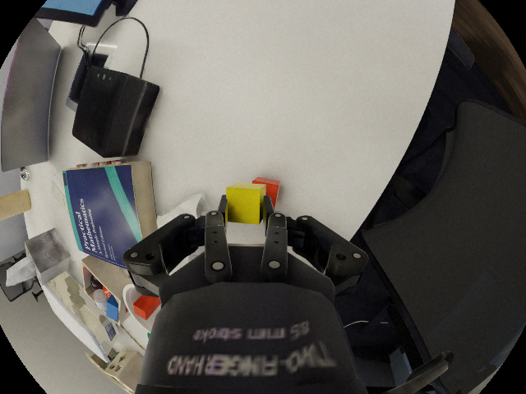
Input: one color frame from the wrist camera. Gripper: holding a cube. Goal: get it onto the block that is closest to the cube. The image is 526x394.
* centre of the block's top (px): [263, 195]
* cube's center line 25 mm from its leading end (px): [244, 204]
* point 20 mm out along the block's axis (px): [260, 200]
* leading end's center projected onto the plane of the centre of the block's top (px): [256, 192]
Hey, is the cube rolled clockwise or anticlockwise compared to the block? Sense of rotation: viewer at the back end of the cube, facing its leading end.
anticlockwise
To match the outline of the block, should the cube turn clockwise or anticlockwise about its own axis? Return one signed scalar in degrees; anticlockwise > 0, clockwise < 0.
-8
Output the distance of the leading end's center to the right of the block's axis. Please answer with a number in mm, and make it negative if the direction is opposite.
-7
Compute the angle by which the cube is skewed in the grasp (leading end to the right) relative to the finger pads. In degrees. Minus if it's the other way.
14
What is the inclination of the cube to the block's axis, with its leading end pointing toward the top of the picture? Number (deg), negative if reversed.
-2
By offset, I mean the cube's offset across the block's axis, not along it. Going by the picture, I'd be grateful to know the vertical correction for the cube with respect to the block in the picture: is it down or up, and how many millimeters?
Down, 3 mm
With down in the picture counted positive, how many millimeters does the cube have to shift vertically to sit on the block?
3 mm
